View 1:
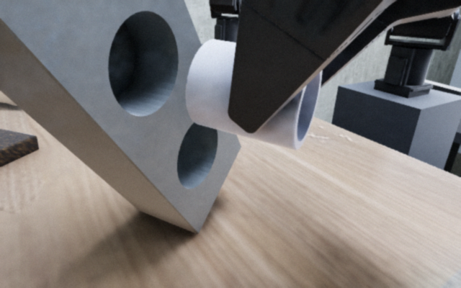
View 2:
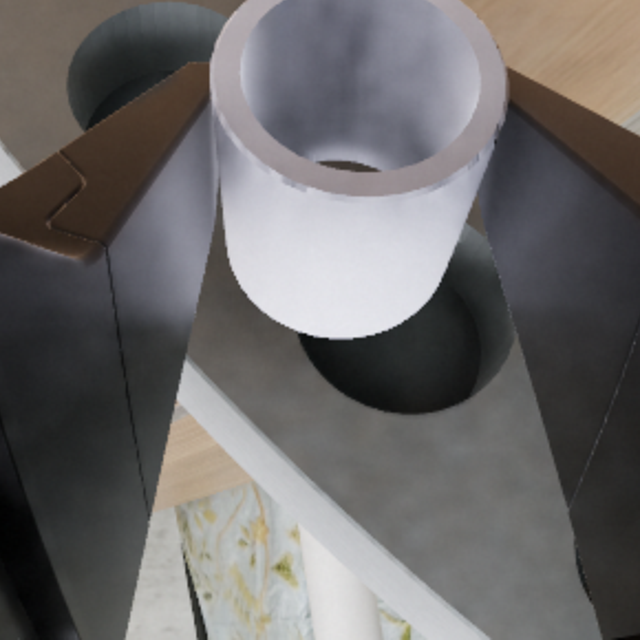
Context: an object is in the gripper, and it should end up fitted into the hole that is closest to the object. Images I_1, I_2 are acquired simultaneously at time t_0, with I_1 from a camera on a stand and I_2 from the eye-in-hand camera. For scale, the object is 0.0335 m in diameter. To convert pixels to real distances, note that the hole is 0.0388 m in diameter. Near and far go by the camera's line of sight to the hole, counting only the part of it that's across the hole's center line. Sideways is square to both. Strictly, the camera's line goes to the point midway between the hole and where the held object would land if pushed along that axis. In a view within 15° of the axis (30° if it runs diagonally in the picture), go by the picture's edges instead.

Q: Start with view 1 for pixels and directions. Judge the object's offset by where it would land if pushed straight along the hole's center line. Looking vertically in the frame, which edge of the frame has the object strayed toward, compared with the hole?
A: The bottom edge

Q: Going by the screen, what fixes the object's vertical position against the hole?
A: Bring it higher

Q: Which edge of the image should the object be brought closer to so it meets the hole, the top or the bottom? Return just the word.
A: top

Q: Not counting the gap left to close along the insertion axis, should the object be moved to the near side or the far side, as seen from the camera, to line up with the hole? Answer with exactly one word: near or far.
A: near

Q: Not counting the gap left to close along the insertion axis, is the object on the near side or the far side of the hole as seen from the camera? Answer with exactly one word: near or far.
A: far

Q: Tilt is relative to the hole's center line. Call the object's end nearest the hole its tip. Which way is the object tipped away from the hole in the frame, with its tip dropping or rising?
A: rising

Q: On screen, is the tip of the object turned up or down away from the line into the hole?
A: up

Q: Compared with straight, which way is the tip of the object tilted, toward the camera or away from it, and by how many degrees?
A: Toward the camera, 3°

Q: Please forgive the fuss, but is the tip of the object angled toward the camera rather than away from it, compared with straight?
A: Yes

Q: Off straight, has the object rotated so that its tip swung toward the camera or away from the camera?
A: Toward the camera
